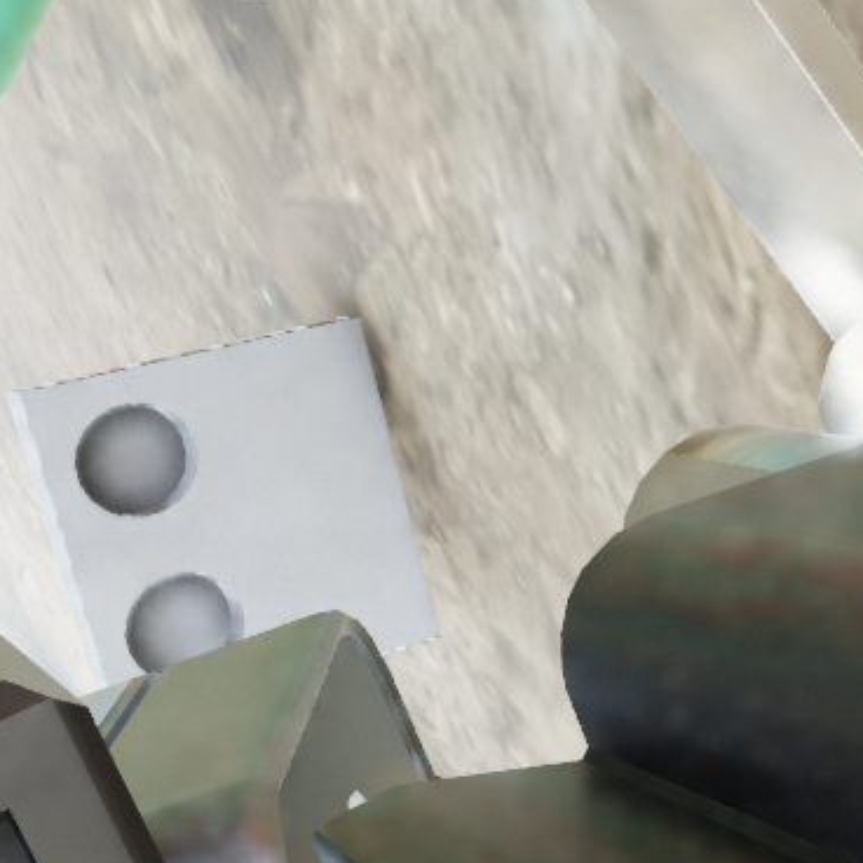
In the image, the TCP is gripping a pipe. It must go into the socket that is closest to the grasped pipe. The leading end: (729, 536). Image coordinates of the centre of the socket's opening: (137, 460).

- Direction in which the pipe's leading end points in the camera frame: [-0.46, -0.17, 0.87]
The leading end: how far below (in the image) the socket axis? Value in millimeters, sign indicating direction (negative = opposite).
3.3
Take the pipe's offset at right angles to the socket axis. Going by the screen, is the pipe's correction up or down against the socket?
The correction is up on the screen.
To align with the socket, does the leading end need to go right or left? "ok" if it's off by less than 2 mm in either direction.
Right
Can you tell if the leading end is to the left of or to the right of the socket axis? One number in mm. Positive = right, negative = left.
-3.3
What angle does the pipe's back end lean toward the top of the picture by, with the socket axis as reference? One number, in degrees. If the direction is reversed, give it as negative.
-3
